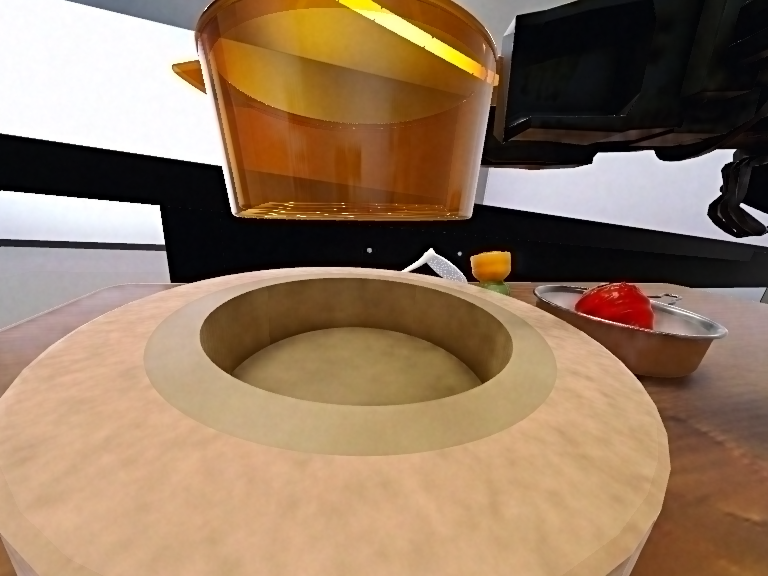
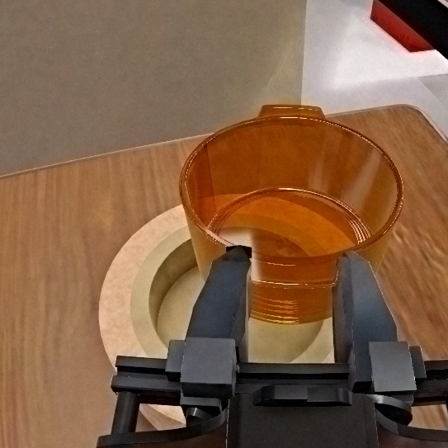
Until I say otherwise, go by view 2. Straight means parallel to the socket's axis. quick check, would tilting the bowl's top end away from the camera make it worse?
yes
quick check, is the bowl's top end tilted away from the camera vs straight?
yes
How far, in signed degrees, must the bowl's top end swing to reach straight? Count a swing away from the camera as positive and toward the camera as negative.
-4°
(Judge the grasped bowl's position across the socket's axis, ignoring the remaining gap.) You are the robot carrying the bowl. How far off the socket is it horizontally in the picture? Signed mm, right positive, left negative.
+22.2 mm
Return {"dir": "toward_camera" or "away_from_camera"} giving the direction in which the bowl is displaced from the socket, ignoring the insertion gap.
{"dir": "away_from_camera"}
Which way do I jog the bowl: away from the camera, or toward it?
toward
